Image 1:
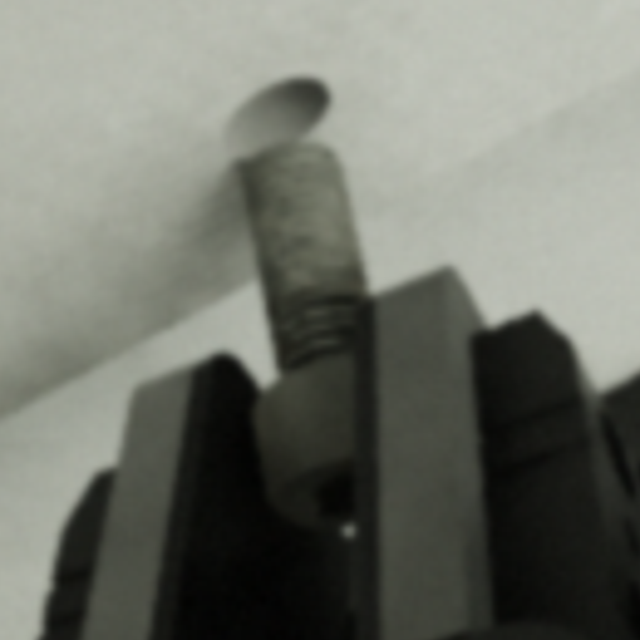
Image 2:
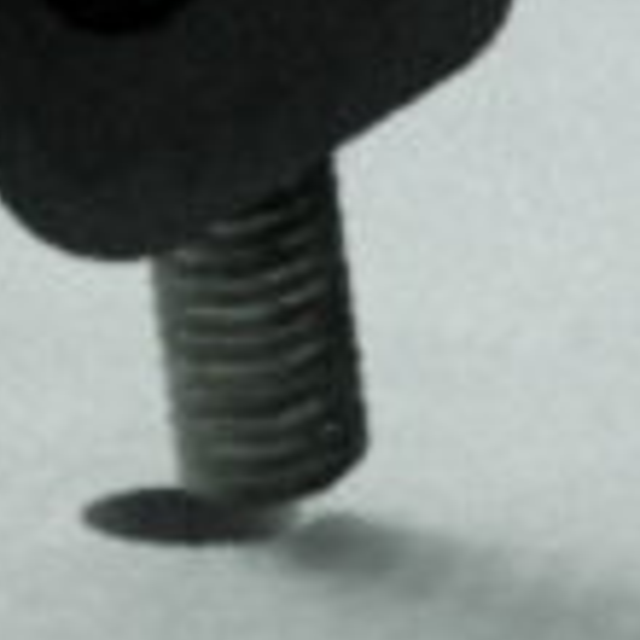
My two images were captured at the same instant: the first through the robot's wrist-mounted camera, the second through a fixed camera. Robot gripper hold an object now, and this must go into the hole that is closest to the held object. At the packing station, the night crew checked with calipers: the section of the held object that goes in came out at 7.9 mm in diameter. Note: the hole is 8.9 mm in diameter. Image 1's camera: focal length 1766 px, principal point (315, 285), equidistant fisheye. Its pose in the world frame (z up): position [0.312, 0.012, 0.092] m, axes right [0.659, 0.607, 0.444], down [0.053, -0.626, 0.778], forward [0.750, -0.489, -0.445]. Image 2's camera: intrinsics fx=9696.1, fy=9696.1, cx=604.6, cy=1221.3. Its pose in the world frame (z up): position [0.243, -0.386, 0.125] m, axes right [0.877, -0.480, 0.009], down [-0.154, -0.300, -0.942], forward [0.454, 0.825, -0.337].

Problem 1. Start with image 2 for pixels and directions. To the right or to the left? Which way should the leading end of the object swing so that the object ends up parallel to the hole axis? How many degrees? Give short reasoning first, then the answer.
Leading end at (273, 458)
10 mm back along its center line: (244, 241)
If it were straight, that would be at (273, 215)
The difference has a component of 28.5 px to the left
At about 25.27 px/mm, that's 28.5 / 25.27 = 1.1 mm
Its back end leans asin(1.1 / 10) = 6° that way, so its leading end points to the right
=> left, 6°

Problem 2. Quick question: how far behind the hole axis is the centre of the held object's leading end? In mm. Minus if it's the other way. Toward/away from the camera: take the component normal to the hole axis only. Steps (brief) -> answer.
Image 2: leading end at (273, 458), hole at (195, 513)
Image 1: leading end at (291, 170), hole at (276, 120)
Let g be the gap along the axis, d the offset away from image 2's camera, and s the offset to the right in image 2
s ≈ 3.2 mm
In image 2 it looks 2.2 mm out along the axis: 0.96 g + 0.27 d = 2.2
In image 1 it looks -1.0 mm across the axis (right is positive): 1.0 d + 0.08 s = -1.0
Solving: g = 2.6 mm, d = -1.3 mm
=> -1.3

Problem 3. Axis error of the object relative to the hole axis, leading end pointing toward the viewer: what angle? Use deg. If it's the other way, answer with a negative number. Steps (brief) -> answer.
If it were straight, the object would be seen about 75° from end-on
It's seen about 60° from end-on
Its back end leans 75 - 60 = 15° toward the viewer, so its leading end points away from the viewer
=> -15
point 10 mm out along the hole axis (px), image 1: (335, 219)
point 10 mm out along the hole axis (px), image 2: (194, 271)
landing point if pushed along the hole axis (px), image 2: (273, 521)
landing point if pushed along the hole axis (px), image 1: (277, 145)
